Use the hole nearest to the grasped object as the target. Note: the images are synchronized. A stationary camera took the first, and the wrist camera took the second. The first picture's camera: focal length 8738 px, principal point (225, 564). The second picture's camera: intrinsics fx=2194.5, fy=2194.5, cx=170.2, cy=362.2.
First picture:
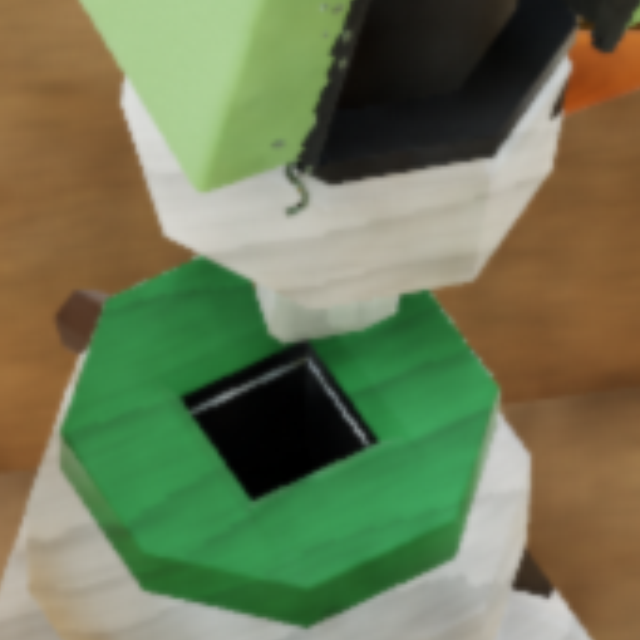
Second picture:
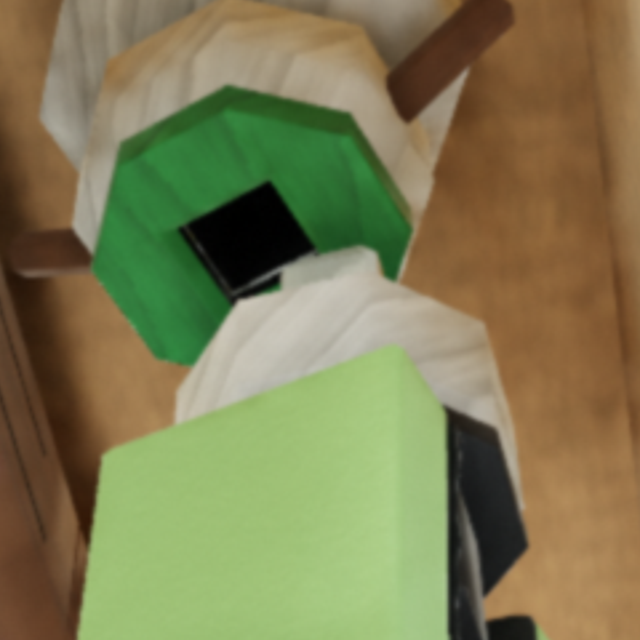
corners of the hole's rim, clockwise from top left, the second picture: (165, 233), (273, 177), (335, 271), (229, 324)
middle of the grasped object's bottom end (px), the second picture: (339, 276)
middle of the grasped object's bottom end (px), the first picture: (311, 302)
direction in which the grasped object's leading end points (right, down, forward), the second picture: [0.04, -0.62, 0.79]
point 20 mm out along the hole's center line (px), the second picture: (248, 388)
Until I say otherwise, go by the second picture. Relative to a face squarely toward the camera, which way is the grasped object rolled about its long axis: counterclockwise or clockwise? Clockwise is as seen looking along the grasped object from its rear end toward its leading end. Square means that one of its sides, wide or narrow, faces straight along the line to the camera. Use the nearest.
counterclockwise
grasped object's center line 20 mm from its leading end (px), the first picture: (341, 105)
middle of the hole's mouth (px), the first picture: (279, 407)
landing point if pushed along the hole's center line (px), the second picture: (339, 272)
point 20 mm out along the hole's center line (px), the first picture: (282, 211)
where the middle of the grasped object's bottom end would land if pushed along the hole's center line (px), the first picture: (311, 309)
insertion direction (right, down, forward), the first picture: [0.00, 0.56, 0.83]
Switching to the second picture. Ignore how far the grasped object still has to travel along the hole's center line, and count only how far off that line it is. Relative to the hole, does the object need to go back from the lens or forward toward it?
Forward toward the lens, 2 mm.
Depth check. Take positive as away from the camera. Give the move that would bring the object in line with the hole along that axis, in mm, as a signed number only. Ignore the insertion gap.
-2
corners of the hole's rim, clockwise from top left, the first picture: (164, 381), (310, 313), (395, 433), (248, 502)
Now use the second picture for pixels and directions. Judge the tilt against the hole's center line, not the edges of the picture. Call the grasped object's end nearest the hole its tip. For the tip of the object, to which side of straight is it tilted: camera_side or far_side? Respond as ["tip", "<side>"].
["tip", "camera_side"]
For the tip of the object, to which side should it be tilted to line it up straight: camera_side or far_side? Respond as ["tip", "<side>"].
["tip", "far_side"]
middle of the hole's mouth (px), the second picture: (250, 252)
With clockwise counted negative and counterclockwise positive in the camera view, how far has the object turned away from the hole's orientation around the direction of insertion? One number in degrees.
-14°
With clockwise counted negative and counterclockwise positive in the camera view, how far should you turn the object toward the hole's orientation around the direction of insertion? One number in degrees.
+14°
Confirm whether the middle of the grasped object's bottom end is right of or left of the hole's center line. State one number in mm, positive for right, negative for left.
7
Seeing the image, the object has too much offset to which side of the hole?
The right
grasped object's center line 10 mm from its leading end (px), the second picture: (342, 350)
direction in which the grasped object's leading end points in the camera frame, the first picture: [-0.08, 0.56, 0.83]
